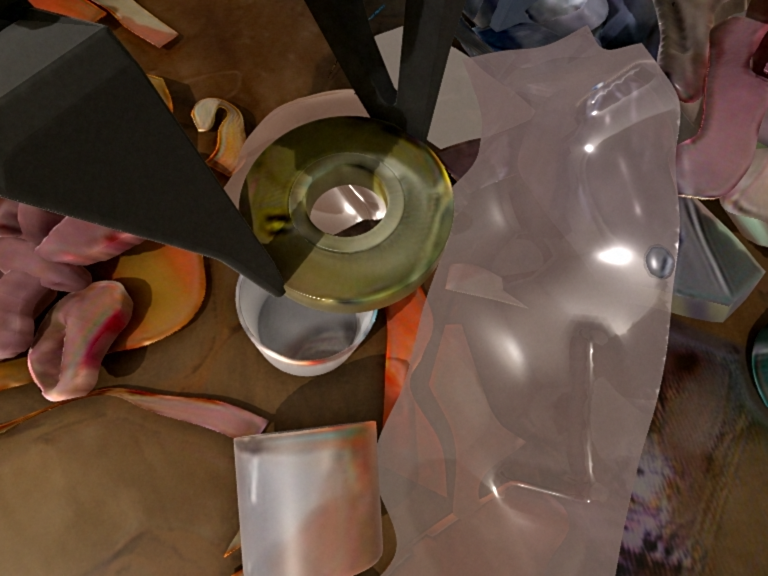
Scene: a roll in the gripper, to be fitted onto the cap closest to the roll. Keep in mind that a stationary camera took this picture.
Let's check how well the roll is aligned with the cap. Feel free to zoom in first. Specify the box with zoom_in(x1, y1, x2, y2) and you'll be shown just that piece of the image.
zoom_in(150, 110, 510, 470)
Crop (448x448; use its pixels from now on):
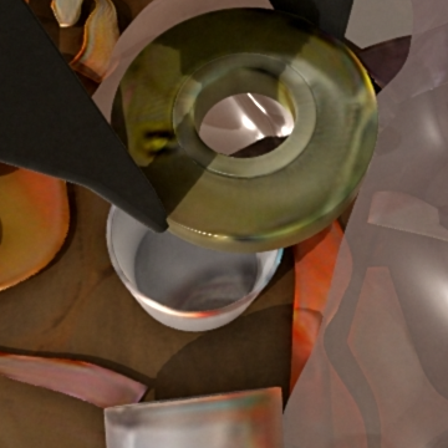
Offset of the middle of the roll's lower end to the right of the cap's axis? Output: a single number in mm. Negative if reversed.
8.8
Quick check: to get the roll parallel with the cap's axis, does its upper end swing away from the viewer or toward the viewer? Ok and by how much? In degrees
1° toward
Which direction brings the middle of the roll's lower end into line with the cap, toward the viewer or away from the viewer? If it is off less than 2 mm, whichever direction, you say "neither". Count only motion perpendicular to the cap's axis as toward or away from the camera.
Toward
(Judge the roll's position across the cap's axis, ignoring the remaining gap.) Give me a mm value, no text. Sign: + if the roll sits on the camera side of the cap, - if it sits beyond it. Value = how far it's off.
-18.2
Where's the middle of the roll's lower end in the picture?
(247, 135)
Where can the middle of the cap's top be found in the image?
(197, 228)
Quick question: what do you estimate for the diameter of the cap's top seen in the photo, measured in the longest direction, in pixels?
179
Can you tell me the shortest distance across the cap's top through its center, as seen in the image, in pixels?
165
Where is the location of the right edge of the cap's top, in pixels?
(285, 239)
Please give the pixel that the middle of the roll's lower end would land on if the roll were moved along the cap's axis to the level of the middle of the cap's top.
(241, 167)
